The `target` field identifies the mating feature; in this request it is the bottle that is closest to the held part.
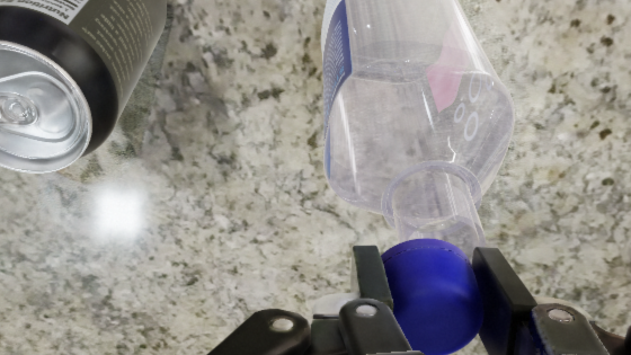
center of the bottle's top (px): [442, 246]
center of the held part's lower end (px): [420, 277]
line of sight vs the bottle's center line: 45 degrees
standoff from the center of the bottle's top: 5.2 mm
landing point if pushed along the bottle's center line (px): [417, 265]
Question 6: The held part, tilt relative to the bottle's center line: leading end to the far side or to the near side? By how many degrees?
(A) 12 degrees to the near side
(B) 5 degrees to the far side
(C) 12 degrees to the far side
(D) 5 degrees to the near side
B
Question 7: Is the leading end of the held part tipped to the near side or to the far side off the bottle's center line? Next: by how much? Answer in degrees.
far side, 5 degrees
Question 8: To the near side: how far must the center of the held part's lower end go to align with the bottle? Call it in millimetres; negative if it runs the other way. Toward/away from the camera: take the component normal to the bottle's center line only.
5.9
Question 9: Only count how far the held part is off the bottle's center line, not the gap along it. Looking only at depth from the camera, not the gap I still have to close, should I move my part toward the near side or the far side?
Toward the near side.
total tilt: 5 degrees
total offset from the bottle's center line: 10.1 mm
